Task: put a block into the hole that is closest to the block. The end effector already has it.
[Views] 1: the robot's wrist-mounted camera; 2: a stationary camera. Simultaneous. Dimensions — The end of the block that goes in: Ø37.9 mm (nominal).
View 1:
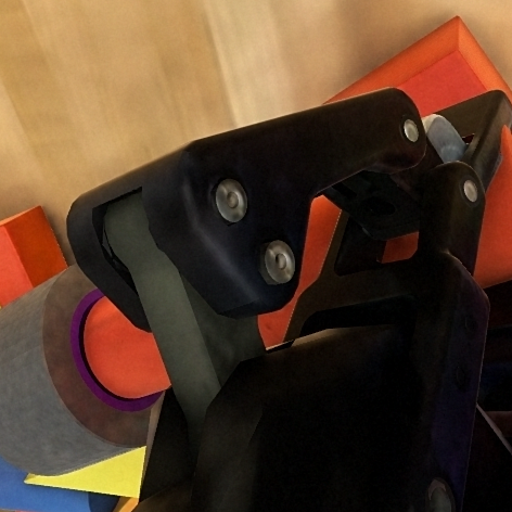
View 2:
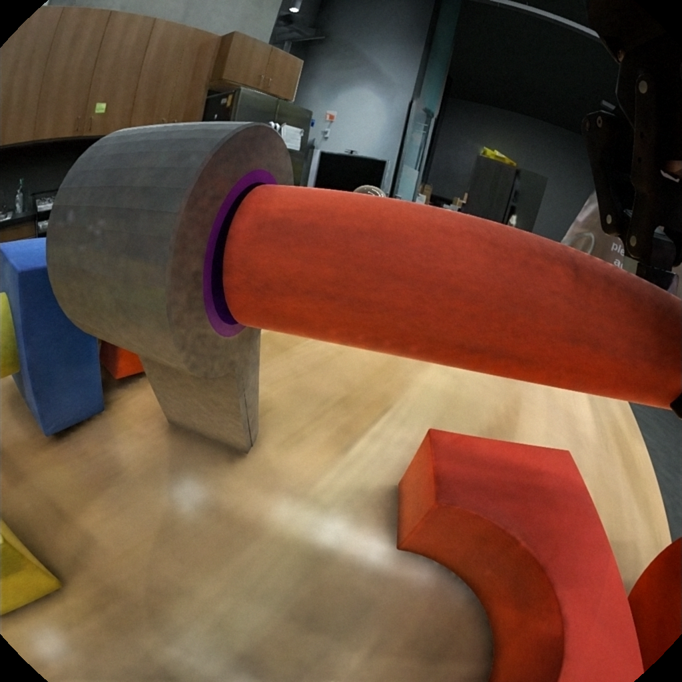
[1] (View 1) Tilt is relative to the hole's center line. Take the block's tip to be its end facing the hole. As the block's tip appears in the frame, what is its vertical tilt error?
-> Tip tilted up

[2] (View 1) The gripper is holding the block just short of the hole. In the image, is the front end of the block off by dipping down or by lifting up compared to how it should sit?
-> up

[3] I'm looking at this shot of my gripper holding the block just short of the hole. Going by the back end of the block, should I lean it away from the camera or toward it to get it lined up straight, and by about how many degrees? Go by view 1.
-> Away from the camera, 4°

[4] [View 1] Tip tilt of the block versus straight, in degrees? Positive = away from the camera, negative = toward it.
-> +4°

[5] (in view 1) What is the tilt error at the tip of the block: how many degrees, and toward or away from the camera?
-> 4° away from the camera
